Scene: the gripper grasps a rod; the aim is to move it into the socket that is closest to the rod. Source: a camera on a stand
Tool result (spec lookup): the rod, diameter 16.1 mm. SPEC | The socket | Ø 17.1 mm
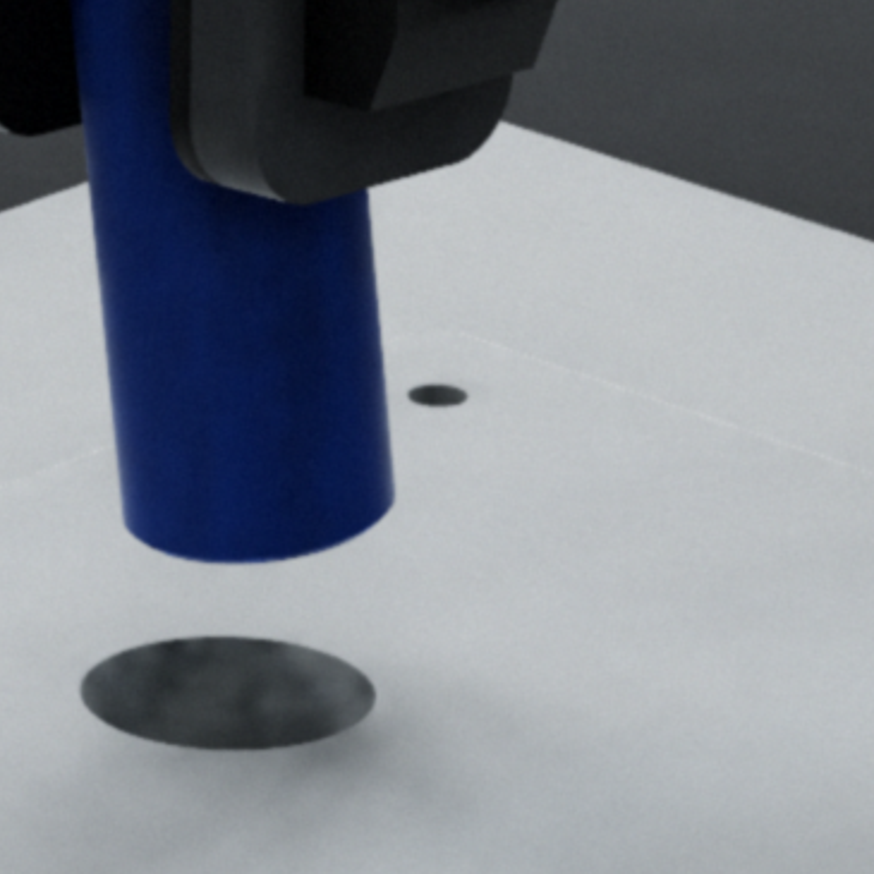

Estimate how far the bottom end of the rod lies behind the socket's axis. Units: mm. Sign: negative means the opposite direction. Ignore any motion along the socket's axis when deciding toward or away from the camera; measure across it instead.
3
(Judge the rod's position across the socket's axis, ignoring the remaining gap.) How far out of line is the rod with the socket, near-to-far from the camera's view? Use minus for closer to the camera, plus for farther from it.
+3 mm
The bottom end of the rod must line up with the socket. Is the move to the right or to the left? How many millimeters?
2 mm left
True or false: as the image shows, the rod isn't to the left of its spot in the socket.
True
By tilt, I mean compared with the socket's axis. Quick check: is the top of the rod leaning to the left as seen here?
Yes.
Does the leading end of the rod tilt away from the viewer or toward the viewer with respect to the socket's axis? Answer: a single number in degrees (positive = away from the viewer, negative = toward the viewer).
2
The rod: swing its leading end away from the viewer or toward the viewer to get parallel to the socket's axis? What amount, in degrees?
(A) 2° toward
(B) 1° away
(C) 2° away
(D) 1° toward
A
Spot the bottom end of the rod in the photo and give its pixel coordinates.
(259, 512)
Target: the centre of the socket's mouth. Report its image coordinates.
(228, 691)
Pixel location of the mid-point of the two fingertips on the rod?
(204, 8)
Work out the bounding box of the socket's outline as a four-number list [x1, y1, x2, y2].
[82, 636, 372, 747]
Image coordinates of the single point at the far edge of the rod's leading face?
(260, 458)
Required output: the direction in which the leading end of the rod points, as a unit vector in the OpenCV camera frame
[0.09, 0.91, 0.42]
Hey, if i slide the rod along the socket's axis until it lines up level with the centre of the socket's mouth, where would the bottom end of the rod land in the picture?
(255, 670)
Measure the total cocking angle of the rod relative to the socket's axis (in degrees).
6
